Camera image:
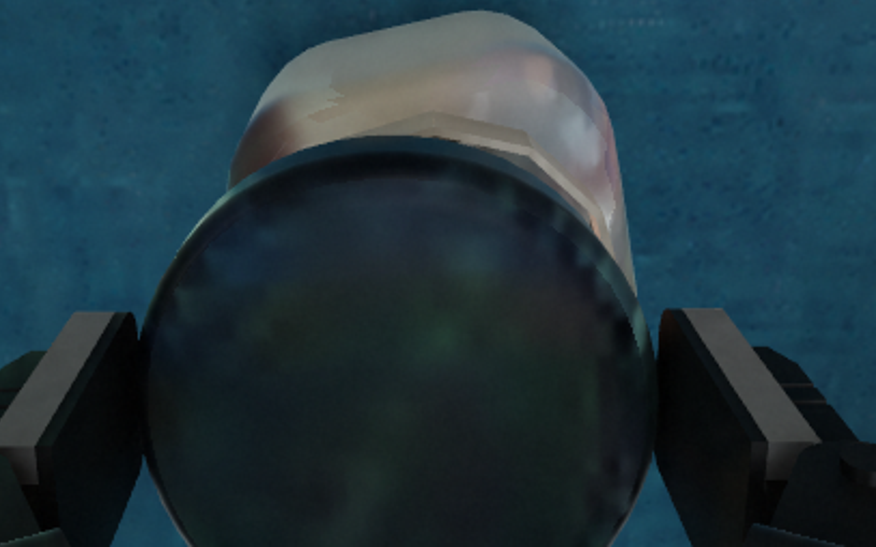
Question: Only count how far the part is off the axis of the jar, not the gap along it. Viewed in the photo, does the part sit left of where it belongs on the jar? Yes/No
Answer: Yes
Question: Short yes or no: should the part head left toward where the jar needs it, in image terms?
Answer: No
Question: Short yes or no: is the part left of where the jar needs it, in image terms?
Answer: Yes
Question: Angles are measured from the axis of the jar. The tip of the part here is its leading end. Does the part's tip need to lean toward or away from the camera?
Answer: It needs to lean toward the camera.
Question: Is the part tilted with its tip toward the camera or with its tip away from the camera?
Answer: It's tilted 2° with its tip away from the camera.
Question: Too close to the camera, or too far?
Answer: Too close.
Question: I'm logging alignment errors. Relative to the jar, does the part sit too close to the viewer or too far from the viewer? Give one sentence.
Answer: It sits too close to the viewer.
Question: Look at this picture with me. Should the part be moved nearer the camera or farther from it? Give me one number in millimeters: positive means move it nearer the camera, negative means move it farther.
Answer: -5.2 mm
